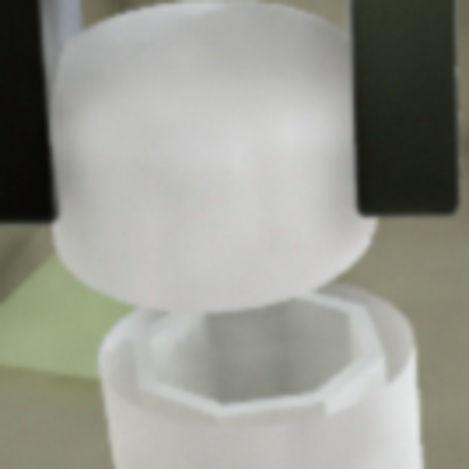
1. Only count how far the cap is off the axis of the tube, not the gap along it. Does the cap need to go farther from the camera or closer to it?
Closer to the camera, by 6 mm.

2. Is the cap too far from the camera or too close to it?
Too far from the camera, by 6 mm.

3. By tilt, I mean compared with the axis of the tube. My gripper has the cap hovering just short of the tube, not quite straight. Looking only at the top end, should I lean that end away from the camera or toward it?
Away from the camera.

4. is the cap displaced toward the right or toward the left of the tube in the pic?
toward the left
